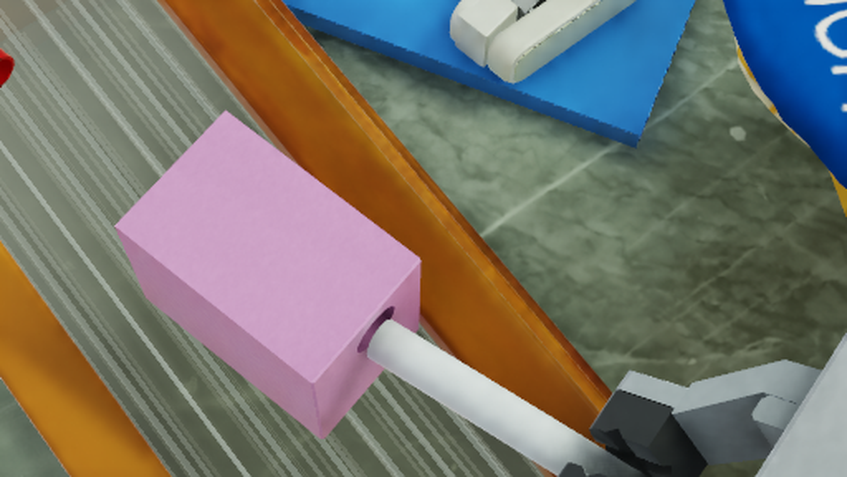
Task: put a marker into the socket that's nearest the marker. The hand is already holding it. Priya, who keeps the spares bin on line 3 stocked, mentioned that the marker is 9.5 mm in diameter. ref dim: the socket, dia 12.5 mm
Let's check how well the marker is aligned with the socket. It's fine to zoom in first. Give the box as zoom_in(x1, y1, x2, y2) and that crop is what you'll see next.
zoom_in(350, 257, 570, 477)
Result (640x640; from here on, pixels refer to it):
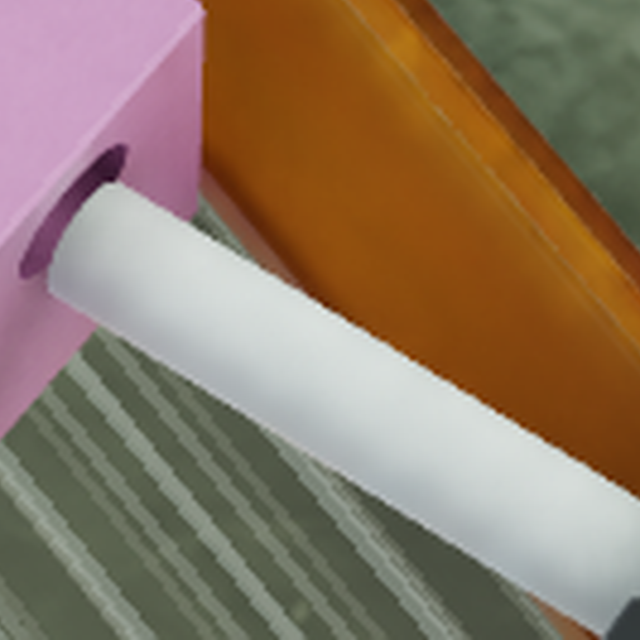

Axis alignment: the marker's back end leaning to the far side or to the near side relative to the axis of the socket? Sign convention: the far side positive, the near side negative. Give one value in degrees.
-7

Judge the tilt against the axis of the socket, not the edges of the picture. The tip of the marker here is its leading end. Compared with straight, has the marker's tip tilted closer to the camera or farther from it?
Farther from the camera.

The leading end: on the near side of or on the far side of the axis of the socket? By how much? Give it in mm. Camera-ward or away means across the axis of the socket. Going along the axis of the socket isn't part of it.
1.2 mm to the far side

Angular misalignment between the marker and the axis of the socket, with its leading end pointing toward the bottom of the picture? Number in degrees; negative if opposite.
6

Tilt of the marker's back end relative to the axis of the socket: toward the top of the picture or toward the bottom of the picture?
Up
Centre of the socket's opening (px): (73, 210)
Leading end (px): (86, 238)
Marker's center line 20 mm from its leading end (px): (309, 376)
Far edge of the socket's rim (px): (87, 222)
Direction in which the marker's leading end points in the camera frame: [-0.81, -0.48, 0.33]
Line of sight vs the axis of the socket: 77 degrees
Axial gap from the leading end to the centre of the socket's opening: 1.7 mm
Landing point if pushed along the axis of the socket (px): (67, 224)
